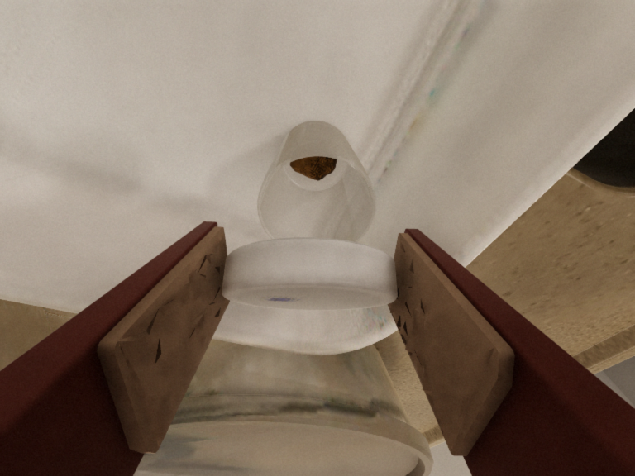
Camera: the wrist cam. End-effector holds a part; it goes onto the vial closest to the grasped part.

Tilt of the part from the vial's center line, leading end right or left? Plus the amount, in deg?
right, 2°
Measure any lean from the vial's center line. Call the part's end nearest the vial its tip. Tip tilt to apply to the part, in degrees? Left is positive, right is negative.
+2°
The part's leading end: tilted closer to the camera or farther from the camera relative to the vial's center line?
closer
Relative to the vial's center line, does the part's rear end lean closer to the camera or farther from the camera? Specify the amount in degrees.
farther, 31°
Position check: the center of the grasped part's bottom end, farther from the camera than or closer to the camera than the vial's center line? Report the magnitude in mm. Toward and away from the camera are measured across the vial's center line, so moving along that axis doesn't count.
farther, 4 mm
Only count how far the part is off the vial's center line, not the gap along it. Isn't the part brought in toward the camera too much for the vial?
No
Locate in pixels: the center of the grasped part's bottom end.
(310,267)
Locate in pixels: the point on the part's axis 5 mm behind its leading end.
(310,286)
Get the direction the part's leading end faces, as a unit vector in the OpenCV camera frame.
[0.02, -0.92, 0.38]
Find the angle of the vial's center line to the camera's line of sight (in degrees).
31°
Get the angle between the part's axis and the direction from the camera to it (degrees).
74°
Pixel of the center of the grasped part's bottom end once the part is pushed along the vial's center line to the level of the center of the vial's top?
(311,222)
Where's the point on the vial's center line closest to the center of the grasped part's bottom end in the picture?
(318,256)
